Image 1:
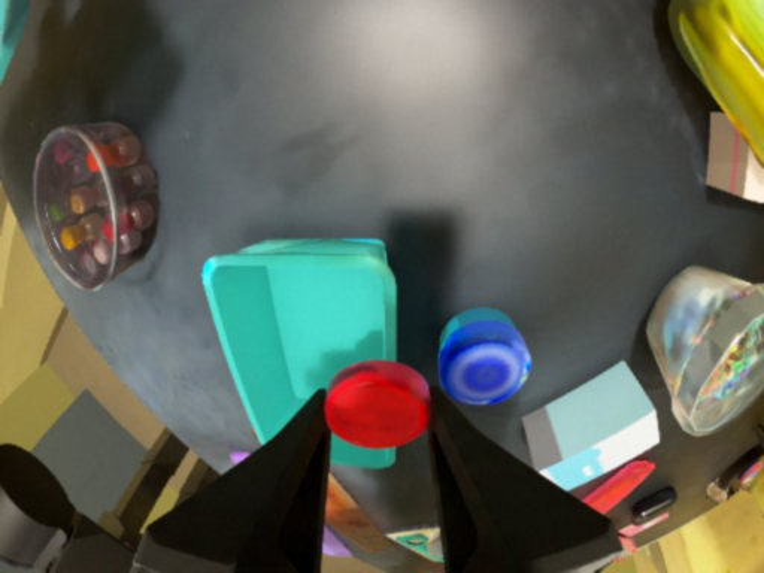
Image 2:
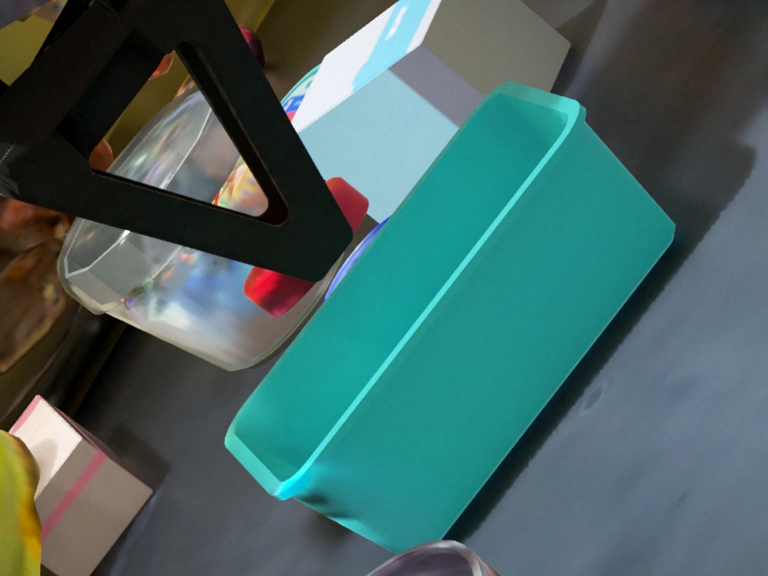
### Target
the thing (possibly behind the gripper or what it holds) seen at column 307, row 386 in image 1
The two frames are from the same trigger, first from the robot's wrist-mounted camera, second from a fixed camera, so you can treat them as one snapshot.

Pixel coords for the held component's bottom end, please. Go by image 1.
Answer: (377, 397)

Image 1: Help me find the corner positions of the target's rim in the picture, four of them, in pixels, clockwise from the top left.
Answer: (206, 264), (383, 266), (387, 465), (268, 449)

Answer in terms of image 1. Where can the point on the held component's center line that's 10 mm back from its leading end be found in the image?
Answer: (378, 420)

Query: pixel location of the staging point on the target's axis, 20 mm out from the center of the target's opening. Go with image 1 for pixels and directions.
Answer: (292, 425)

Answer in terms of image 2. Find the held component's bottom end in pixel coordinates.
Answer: (321, 259)

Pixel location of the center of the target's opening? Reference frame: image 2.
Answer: (395, 280)

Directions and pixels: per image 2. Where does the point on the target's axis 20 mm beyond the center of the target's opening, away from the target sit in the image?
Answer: (328, 226)

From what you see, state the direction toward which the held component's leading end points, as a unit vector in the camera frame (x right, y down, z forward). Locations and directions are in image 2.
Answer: [0.76, 0.62, 0.17]

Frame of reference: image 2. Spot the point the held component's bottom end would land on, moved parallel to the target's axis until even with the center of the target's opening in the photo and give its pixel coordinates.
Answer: (349, 281)

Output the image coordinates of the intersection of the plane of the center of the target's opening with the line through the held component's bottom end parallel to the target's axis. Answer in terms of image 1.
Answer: (380, 381)

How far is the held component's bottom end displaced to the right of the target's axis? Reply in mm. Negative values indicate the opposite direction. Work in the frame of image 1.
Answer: 26

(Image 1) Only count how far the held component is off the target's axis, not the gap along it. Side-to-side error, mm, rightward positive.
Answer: 26 mm

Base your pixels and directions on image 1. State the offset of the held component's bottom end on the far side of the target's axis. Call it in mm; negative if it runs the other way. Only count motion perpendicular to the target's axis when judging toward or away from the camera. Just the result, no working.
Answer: -14

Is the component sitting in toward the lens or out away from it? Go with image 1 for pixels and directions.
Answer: in

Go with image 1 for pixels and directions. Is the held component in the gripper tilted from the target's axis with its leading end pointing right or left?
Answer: left

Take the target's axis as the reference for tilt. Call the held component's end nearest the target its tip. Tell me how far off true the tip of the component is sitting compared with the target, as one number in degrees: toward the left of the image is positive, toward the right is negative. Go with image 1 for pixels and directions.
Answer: 7°

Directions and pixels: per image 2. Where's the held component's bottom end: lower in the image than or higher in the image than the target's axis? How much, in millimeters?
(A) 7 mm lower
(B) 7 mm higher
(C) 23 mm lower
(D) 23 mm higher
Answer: A

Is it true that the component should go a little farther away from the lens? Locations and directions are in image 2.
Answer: No
